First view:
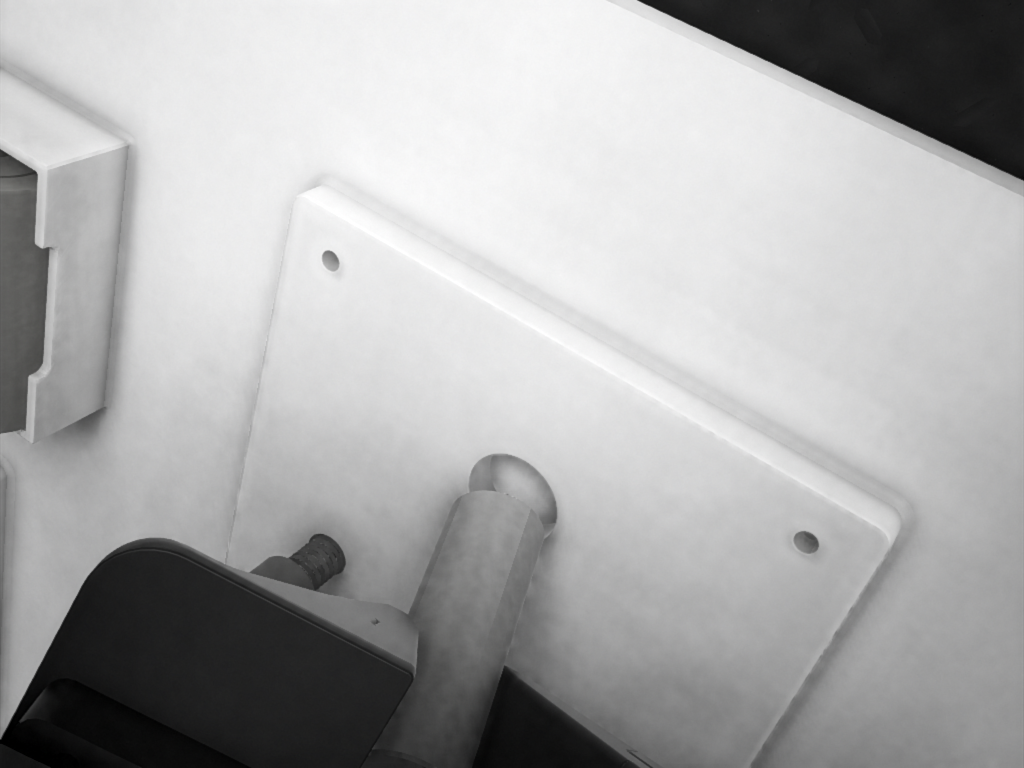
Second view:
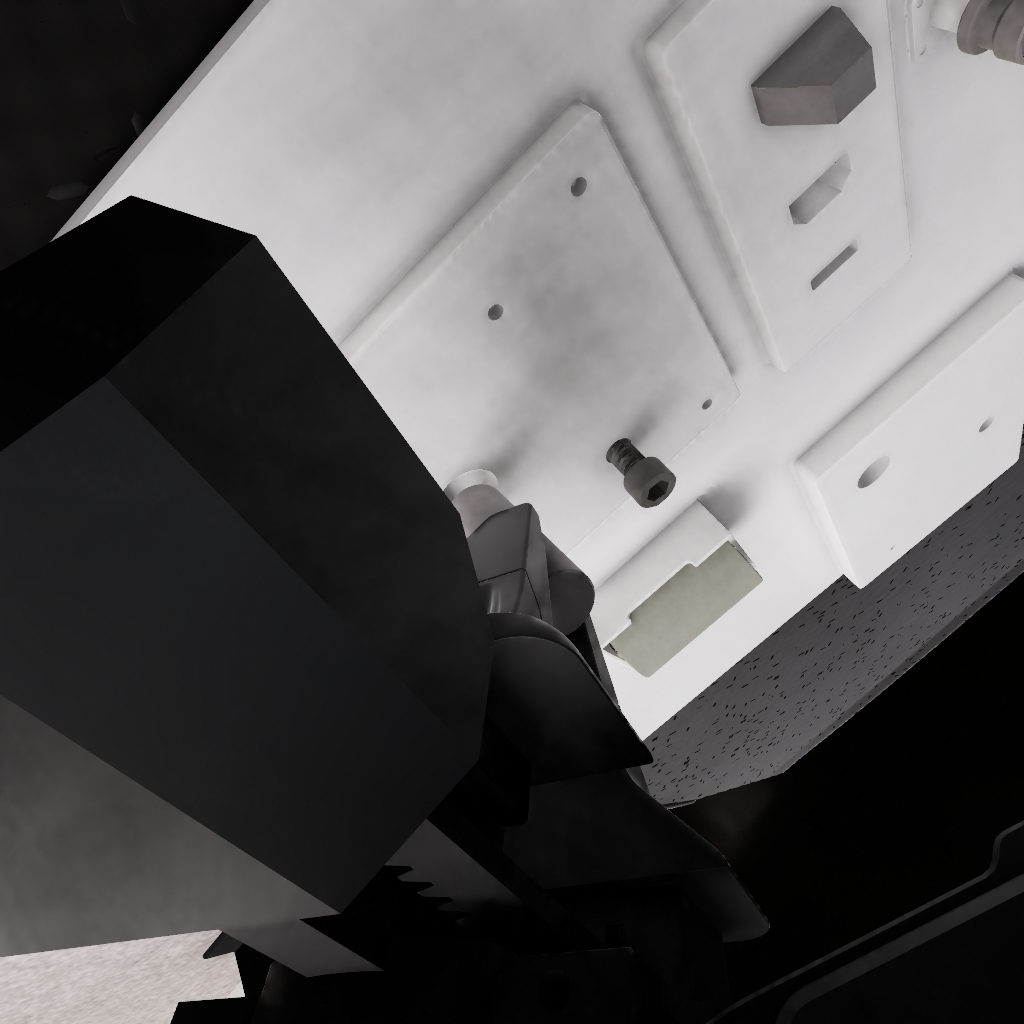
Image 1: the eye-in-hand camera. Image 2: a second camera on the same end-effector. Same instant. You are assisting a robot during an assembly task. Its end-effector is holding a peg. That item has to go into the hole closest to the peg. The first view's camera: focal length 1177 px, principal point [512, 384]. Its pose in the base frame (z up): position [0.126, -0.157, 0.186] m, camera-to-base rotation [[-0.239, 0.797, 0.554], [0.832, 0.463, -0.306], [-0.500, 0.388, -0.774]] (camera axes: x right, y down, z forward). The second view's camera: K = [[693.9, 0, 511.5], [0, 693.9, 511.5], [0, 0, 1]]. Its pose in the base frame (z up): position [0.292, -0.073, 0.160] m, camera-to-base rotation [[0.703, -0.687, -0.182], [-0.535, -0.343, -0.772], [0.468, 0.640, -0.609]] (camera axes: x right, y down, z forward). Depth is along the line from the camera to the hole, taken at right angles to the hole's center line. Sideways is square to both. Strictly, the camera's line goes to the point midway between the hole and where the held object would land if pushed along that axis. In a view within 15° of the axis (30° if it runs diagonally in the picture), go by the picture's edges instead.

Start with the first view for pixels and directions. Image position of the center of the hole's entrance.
[511, 500]
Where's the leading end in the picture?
[497, 523]
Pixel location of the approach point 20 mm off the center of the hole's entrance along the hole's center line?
[447, 559]
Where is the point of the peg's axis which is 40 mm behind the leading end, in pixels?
[423, 729]
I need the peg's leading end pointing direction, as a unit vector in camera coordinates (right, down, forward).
[0.25, -0.64, 0.73]
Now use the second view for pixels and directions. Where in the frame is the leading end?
[476, 512]
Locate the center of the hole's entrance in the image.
[469, 495]
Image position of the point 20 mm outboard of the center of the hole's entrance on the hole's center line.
[503, 545]
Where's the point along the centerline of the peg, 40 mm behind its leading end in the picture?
[541, 584]
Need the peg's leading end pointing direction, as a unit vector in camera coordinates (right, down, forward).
[-0.39, -0.38, 0.84]
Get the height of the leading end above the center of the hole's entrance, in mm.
7.4 mm
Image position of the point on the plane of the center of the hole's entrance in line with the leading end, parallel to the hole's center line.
[464, 494]
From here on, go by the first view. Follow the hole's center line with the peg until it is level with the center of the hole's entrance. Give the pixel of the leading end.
[519, 502]
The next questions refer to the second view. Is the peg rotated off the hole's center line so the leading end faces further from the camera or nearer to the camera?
Further
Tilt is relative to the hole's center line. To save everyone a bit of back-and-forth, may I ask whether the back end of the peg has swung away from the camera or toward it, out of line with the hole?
Toward
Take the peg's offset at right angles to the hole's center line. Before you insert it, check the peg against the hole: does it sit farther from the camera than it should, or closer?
Closer
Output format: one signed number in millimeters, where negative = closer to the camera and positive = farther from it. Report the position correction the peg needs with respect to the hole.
1.4
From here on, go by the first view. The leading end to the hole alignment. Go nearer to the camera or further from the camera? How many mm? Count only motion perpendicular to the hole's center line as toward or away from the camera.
Further, 1.1 mm
